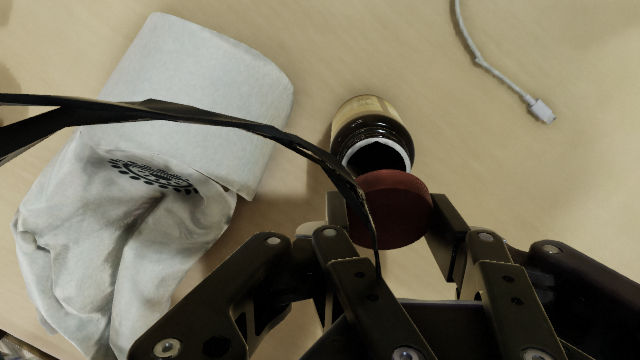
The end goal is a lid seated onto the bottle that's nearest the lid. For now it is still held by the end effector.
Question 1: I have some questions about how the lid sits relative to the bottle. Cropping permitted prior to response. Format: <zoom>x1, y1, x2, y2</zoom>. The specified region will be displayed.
<zoom>290, 110, 450, 270</zoom>
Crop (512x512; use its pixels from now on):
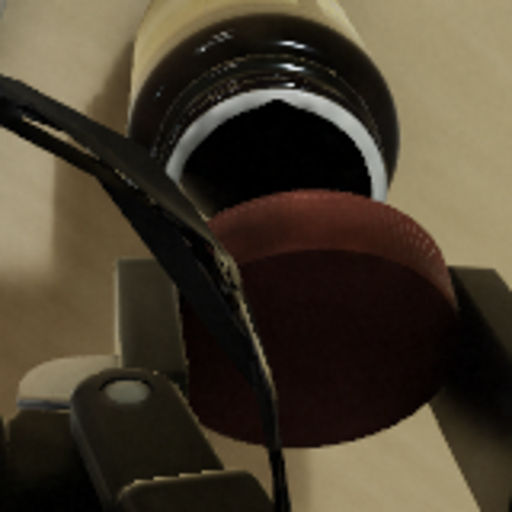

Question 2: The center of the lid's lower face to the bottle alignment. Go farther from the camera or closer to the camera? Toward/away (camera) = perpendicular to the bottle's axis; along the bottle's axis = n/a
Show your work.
Leading end at x=299, y=300, bottle at x=273, y=197
Gap along the axis ≈ 23.0 mm
Pushed straight on, it lands at x=284, y=235
Its miss has a component of 39.3 px farther from the camera
Scale that way ≈ 5.85 px/mm
Offset = 39.3 / 5.85 = 6.7 mm
Answer: Closer

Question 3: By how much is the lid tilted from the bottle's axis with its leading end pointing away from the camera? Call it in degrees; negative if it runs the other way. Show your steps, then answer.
Leading end at x=299, y=300
10 mm back along its center line: x=307, y=353
If it were straight, that would be at x=307, y=333
The difference has a component of 21.4 px farther from the camera
At about 6.58 px/mm, that's 21.4 / 6.58 = 3.3 mm
Its rear end leans asin(3.3 / 10) = 19° that way, so its leading end points closer to the camera
Answer: -19

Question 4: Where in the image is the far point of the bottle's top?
x=296, y=295

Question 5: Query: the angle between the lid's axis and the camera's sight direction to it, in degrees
46°

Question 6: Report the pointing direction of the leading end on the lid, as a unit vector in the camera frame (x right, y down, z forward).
[0.02, -0.67, 0.74]

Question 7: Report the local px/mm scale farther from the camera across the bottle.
5.9

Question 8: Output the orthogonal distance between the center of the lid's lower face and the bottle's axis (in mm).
6.7 mm
